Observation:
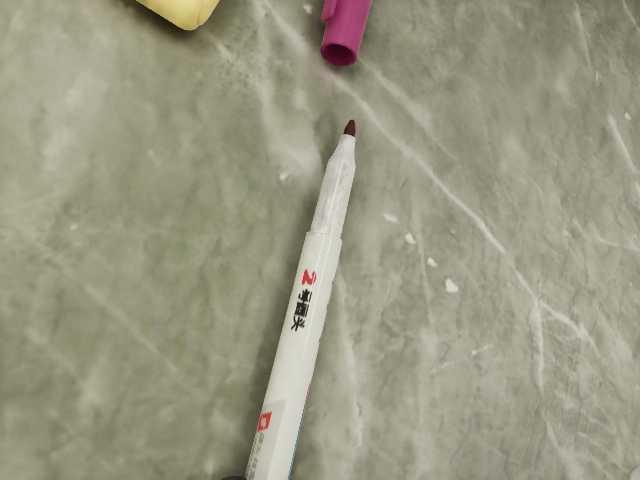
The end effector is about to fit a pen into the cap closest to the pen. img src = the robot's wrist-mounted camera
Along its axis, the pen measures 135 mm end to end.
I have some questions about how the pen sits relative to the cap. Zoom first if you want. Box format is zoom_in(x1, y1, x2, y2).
zoom_in(250, 40, 480, 270)
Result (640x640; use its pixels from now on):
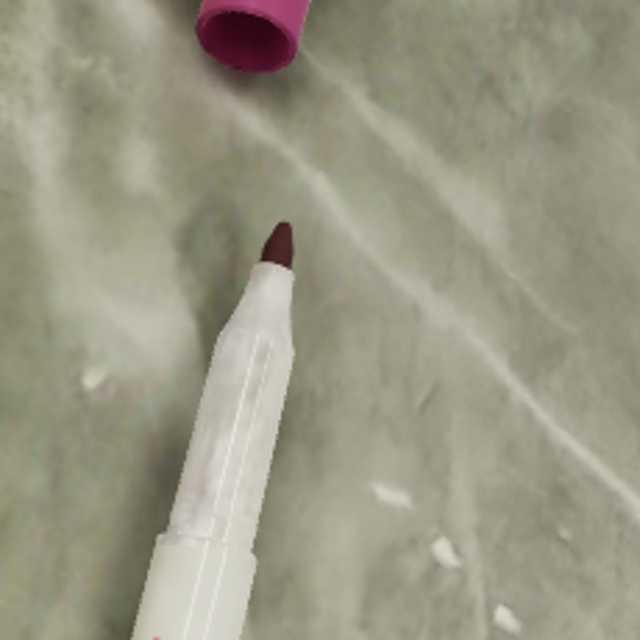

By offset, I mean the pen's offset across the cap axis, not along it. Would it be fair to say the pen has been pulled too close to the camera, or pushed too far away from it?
pushed

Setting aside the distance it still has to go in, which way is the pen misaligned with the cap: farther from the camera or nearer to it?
Farther
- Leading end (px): (285, 222)
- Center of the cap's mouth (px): (245, 42)
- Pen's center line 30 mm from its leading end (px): (219, 498)
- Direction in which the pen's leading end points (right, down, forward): [0.23, -0.96, 0.18]
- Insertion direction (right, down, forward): [0.23, -0.96, 0.17]
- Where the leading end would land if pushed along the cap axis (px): (321, 71)
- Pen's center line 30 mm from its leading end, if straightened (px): (219, 499)
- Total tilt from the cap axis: 0.6 degrees
